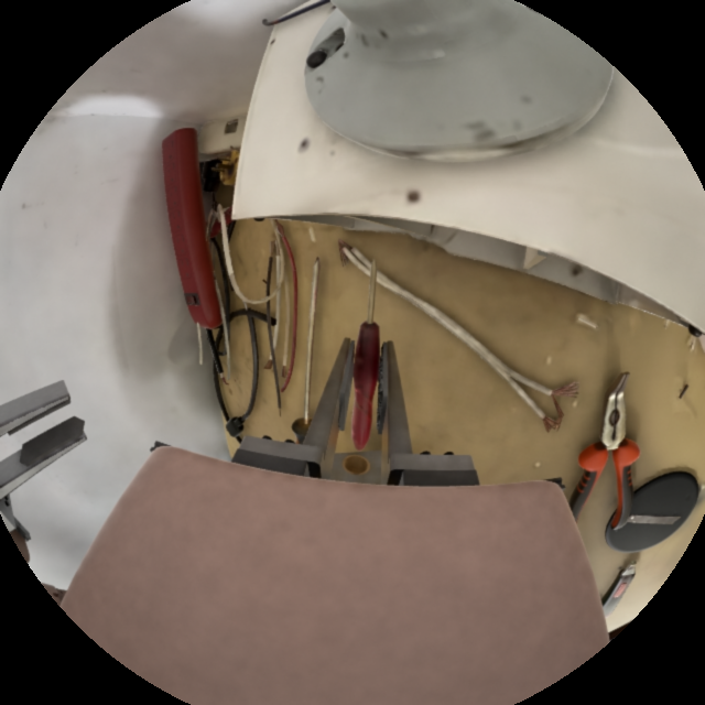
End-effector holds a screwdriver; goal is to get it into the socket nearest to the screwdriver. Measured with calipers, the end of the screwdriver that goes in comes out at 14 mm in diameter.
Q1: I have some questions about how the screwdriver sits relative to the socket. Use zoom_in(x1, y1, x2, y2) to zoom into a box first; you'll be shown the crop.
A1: zoom_in(290, 390, 420, 520)
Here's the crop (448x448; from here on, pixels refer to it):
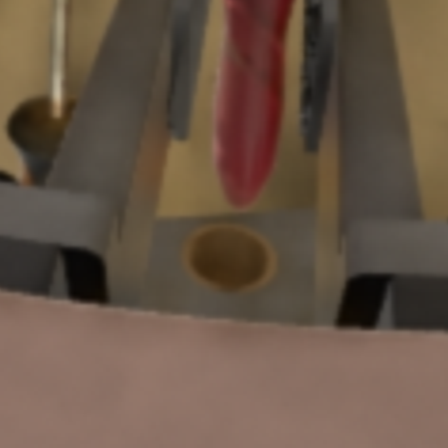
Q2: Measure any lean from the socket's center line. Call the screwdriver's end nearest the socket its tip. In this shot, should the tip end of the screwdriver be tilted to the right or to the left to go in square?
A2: It should be tilted to the left.
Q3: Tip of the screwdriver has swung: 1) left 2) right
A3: 2
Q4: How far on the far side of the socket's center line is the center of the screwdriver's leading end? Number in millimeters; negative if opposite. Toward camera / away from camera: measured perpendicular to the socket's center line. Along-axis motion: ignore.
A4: 0.1
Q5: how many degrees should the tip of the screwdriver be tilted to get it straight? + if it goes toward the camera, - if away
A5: +9.6°
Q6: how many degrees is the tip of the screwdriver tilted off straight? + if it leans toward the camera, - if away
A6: -9.6°
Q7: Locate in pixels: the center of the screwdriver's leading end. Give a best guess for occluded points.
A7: (240, 204)
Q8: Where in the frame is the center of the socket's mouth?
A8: (229, 257)
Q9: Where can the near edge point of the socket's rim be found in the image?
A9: (223, 286)
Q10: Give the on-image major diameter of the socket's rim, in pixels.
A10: 81
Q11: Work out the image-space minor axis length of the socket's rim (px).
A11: 58
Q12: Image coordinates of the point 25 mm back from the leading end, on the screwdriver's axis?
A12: (246, 133)
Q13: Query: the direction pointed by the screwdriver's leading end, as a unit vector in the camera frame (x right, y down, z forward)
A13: [-0.03, 0.85, 0.53]
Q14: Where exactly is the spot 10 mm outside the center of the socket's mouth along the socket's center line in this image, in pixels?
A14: (234, 229)
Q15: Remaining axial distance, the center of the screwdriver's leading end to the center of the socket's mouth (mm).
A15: 18.3 mm
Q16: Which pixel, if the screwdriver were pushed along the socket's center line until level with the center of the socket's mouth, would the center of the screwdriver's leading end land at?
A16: (229, 257)
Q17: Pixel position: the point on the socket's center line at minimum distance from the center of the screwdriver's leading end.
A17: (239, 204)
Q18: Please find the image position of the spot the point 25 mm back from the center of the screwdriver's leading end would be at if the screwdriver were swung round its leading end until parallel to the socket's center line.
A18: (256, 121)
